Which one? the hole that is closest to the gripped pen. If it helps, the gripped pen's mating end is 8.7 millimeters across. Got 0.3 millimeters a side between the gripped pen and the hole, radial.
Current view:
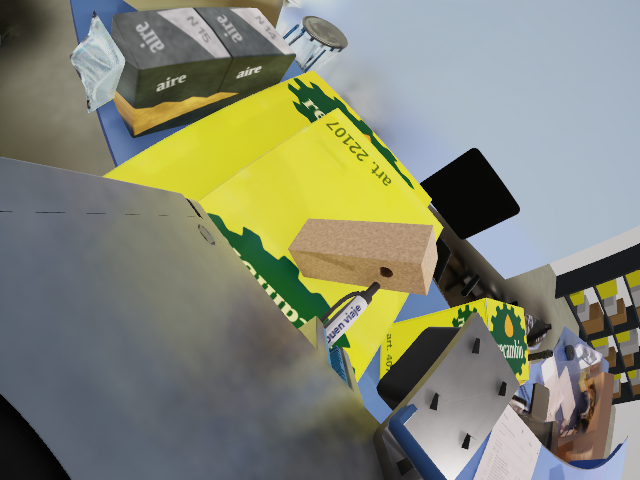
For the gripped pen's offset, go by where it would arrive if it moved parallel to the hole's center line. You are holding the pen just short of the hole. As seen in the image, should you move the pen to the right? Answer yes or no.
Yes
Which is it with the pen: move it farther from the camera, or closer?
Move it closer to the camera, 7.3 mm.
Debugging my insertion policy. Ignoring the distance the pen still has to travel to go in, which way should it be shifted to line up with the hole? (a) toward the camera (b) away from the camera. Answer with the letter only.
a
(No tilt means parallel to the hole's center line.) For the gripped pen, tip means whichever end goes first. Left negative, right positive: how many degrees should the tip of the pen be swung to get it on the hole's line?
-18°
